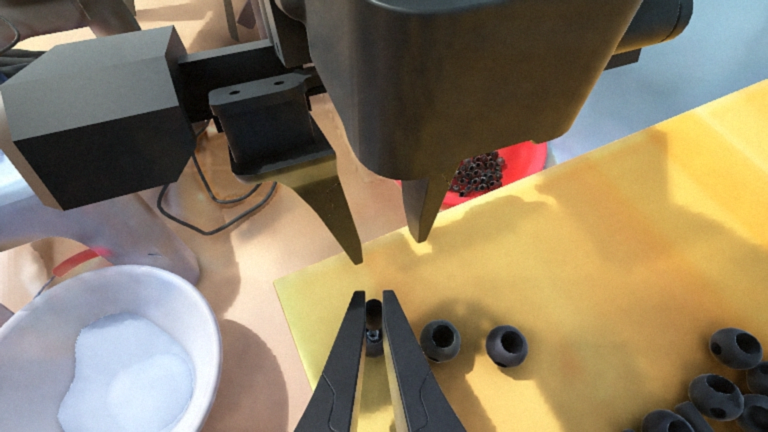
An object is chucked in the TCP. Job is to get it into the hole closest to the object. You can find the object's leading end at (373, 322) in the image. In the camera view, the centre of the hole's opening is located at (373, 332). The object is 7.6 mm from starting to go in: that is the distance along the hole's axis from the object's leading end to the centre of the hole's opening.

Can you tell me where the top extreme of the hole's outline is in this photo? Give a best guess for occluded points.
(373, 321)

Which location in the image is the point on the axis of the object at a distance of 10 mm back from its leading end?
(373, 310)

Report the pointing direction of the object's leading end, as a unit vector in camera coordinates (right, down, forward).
[-0.02, 0.67, 0.74]

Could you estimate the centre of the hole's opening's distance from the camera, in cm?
17.1 cm

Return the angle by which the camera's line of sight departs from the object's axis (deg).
27°

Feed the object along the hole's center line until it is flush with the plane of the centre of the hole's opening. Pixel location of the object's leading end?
(373, 327)

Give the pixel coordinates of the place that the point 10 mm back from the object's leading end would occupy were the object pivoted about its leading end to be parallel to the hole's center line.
(374, 315)

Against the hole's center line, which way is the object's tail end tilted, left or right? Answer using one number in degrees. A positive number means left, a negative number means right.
+1

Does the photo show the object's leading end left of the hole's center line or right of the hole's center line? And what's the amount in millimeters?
0.0 mm

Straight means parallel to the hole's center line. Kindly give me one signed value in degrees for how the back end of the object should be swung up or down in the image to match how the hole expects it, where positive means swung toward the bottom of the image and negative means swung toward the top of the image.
+12°

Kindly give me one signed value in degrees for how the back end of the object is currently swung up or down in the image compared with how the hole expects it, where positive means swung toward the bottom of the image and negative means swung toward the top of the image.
-12°

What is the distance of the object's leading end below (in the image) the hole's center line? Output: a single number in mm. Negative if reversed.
-1.8

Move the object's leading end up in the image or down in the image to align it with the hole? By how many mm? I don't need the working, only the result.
Down, 1.8 mm

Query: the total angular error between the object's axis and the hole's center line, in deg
12°
